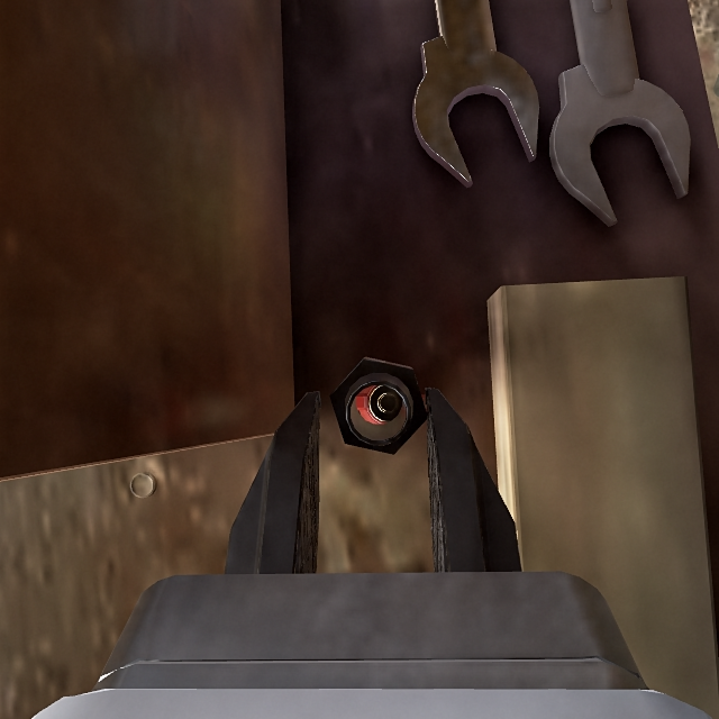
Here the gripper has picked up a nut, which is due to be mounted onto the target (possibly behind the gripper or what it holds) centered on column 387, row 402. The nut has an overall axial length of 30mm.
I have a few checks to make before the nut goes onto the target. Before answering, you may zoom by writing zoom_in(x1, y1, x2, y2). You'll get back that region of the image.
zoom_in(310, 330, 450, 470)
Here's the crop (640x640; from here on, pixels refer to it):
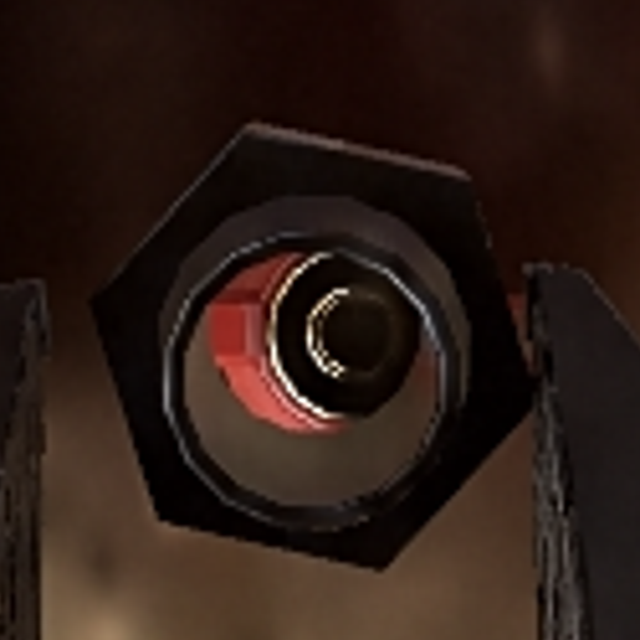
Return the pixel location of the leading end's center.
(314, 323)
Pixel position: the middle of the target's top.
(354, 334)
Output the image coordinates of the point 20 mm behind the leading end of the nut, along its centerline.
(312, 359)
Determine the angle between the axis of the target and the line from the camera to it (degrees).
1°
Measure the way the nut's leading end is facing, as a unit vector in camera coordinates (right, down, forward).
[0.04, -0.03, 1.00]
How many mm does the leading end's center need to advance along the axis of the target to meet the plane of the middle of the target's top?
Hard to tell when looking along the axis: about 0 to 7 mm. A look from the side would settle it.
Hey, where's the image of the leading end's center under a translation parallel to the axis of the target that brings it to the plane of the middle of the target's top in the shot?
(315, 323)
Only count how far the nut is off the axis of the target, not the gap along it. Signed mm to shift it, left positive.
-2.3 mm
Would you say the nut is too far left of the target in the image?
Yes
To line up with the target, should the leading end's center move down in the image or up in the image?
down
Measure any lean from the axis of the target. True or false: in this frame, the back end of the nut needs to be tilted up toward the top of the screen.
True
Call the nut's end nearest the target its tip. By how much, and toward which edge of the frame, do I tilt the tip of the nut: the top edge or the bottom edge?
5° toward the bottom edge
